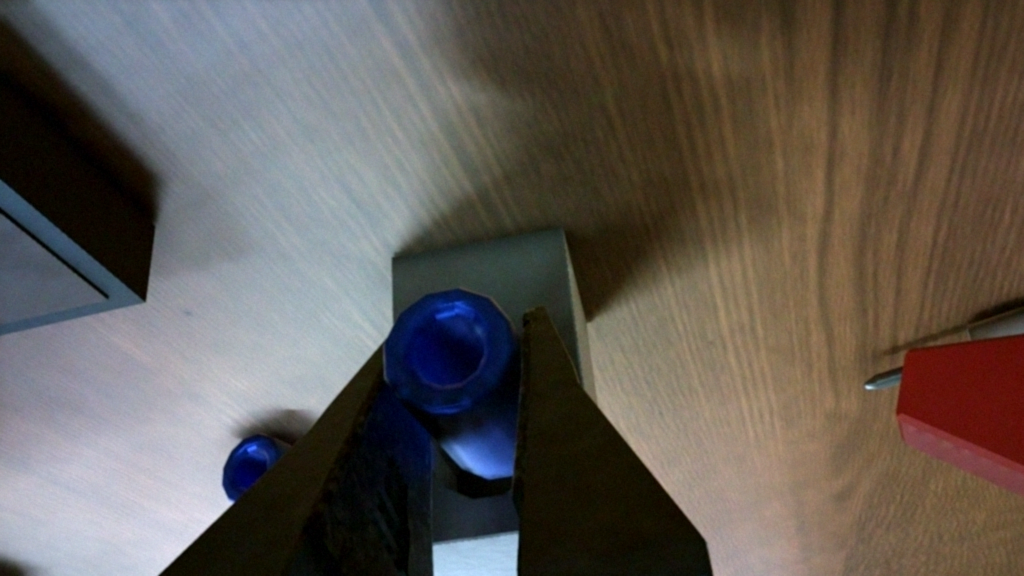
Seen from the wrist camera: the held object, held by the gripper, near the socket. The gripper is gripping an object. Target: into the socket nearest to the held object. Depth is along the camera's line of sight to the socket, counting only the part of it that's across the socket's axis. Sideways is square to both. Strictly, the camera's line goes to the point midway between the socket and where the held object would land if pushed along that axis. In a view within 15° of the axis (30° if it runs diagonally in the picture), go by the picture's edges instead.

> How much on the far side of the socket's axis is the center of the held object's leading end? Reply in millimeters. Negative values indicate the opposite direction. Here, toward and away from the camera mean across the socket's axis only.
0.1

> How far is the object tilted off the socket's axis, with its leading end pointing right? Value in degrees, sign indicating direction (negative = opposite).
3.2

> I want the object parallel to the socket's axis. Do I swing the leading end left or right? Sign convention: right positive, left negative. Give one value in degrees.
-3.2

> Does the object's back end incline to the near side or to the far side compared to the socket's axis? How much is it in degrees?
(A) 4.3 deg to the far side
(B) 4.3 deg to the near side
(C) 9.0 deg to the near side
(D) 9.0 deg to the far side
B

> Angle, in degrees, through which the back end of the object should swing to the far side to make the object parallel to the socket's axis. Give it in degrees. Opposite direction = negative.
4.3

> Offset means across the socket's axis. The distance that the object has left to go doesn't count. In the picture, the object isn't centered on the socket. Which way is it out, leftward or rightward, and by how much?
Rightward, 4.4 mm

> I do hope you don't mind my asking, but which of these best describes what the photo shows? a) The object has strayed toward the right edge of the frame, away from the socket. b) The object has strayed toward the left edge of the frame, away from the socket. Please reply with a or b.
a
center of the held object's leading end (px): (500,425)
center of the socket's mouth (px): (484,442)
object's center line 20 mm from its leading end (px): (477,392)
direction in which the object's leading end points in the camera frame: [0.20, 0.42, 0.88]
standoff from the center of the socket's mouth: 3.5 mm
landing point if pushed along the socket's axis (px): (503,431)
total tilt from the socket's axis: 5.4 deg
